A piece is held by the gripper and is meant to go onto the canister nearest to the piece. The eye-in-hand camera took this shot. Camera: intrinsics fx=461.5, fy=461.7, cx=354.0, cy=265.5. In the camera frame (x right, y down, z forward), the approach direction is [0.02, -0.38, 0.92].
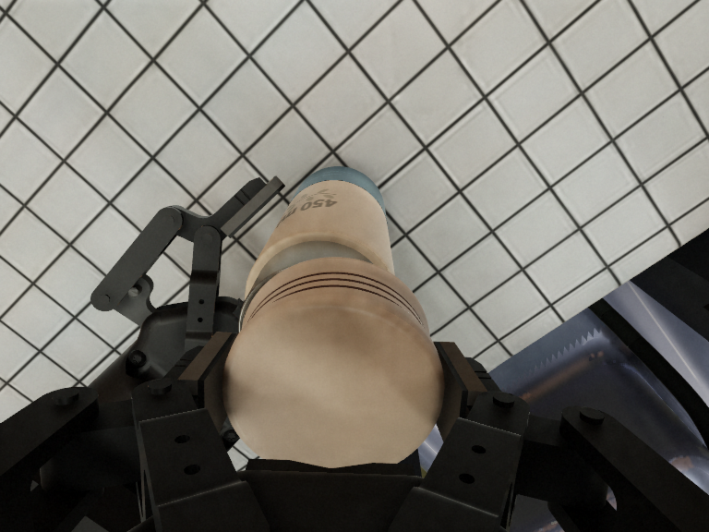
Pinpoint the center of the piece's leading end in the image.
(335, 343)
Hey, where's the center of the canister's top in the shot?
(315, 335)
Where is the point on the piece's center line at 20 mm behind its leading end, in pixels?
(334, 378)
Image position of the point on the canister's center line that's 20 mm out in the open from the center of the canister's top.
(309, 368)
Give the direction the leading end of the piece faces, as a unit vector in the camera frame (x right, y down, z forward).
[-0.02, -0.38, 0.92]
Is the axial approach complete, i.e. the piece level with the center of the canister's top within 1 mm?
no
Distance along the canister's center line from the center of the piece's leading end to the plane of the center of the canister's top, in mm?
8.3 mm
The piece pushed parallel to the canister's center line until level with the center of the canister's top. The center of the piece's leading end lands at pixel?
(337, 330)
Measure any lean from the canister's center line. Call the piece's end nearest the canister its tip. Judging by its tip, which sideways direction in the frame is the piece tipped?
Left
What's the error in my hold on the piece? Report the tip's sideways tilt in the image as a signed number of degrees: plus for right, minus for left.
-2°
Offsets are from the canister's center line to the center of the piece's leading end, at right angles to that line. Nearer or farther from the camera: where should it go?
farther
